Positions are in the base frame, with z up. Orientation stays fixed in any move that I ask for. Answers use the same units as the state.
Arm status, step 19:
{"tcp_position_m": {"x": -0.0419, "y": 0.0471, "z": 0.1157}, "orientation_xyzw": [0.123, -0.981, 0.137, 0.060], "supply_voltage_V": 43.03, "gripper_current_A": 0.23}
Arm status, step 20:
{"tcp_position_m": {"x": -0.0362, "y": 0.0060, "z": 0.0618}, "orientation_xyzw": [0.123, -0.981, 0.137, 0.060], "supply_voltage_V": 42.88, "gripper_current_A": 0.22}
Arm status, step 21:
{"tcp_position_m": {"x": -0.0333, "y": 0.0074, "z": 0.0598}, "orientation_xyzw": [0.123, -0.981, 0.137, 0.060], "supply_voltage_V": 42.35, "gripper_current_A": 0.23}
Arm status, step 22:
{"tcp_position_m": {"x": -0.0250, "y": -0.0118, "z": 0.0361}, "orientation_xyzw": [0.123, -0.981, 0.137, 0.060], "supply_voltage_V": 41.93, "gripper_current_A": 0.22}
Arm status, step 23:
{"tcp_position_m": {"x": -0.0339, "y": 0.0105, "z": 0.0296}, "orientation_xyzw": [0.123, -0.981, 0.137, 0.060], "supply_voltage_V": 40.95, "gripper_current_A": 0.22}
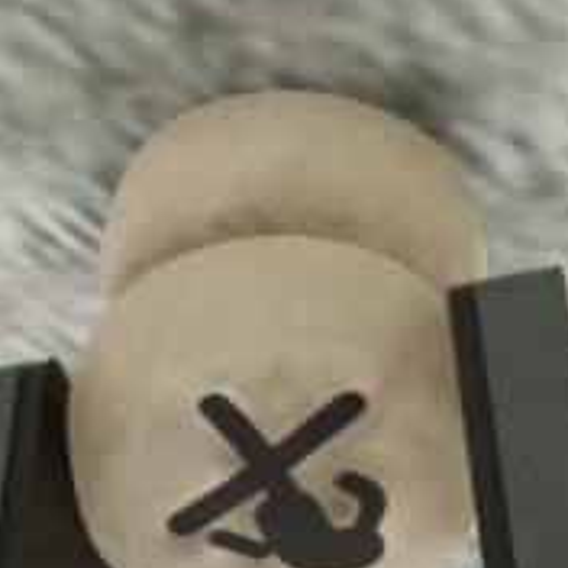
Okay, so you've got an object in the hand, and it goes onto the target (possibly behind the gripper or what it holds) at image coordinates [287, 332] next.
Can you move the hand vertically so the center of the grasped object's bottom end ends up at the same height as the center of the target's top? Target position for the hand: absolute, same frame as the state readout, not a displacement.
{"x": -0.0339, "y": 0.0105, "z": 0.0216}

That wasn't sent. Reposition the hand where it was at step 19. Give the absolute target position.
{"x": -0.0419, "y": 0.0471, "z": 0.1157}

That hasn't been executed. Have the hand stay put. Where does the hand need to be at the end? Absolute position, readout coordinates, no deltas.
{"x": -0.0339, "y": 0.0105, "z": 0.0296}
